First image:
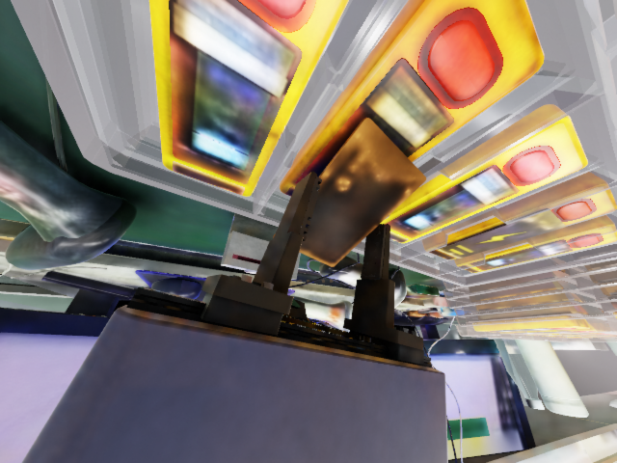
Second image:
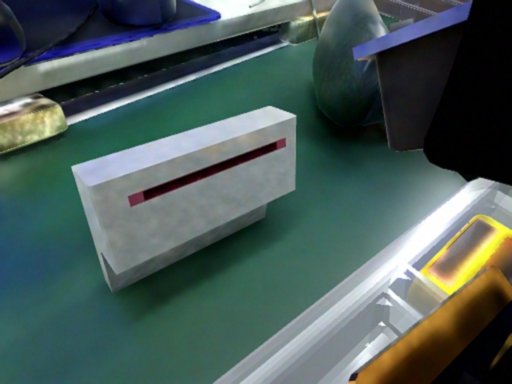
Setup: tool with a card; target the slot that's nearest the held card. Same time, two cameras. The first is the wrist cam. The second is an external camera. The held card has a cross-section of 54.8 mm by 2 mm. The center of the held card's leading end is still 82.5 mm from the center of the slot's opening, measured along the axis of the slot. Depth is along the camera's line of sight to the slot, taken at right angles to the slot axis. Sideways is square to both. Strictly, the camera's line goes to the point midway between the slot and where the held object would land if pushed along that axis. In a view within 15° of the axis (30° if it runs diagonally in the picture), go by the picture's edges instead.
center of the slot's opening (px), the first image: (263, 263)
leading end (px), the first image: (304, 254)
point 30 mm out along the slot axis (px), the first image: (275, 261)
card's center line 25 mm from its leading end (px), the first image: (326, 230)
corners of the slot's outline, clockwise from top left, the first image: (238, 255), (287, 267), (286, 270), (237, 258)
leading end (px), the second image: (433, 310)
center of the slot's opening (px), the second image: (217, 168)
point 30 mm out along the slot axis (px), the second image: (271, 202)
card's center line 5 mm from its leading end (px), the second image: (448, 333)
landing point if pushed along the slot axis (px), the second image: (217, 170)
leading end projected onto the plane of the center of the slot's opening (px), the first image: (264, 262)
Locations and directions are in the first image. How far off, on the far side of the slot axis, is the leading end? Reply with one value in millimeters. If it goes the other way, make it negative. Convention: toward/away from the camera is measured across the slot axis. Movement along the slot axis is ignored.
+1
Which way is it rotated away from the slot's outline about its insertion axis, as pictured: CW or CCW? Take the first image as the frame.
CW
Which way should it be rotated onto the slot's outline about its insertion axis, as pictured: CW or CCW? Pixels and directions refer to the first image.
CCW
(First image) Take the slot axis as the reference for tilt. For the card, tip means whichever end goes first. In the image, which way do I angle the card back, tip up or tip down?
Tip up
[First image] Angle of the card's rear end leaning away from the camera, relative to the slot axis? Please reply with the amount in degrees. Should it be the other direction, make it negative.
+21
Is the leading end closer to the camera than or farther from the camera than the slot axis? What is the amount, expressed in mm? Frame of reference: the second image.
0 mm
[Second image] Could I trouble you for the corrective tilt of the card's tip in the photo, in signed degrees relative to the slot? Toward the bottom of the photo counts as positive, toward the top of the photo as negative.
+28°
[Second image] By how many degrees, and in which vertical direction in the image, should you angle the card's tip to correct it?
28° down
